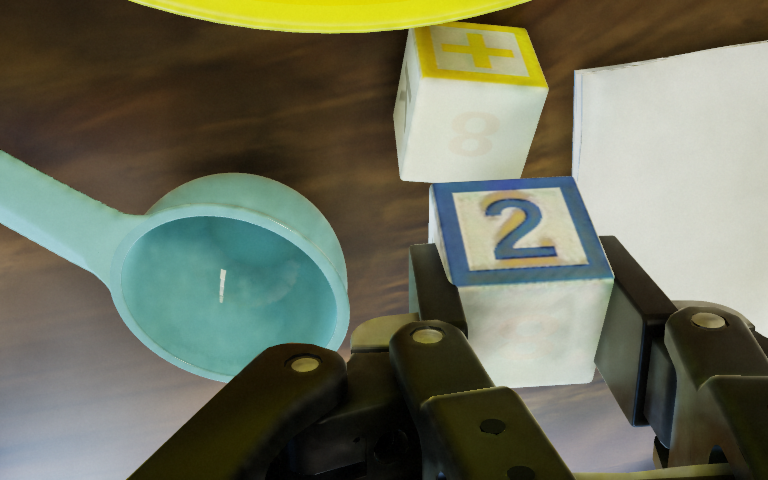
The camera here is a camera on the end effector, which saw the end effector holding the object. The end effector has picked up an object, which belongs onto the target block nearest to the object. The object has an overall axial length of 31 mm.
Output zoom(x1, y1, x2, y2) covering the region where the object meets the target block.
zoom(210, 10, 680, 480)
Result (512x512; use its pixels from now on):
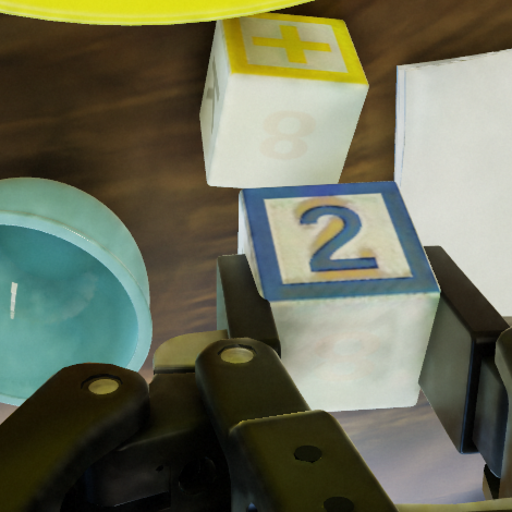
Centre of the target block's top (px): (285, 138)
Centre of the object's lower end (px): (312, 241)
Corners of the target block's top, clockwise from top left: (228, 72), (371, 84), (336, 197), (206, 188)
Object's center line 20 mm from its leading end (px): (331, 315)
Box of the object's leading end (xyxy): [236, 176, 397, 300]
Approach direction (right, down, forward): [-0.06, -0.68, 0.73]
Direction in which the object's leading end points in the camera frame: [-0.07, -0.67, 0.74]
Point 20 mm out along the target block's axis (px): (299, 198)
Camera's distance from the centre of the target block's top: 19.5 cm
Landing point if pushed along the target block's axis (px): (293, 163)
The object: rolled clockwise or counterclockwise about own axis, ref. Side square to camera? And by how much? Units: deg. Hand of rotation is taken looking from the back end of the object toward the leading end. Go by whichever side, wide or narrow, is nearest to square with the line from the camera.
14 deg clockwise
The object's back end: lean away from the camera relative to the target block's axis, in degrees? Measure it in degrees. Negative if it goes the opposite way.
0
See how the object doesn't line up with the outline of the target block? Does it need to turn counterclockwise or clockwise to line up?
clockwise
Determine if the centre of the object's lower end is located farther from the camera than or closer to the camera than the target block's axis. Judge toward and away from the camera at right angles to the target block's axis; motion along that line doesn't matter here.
Farther
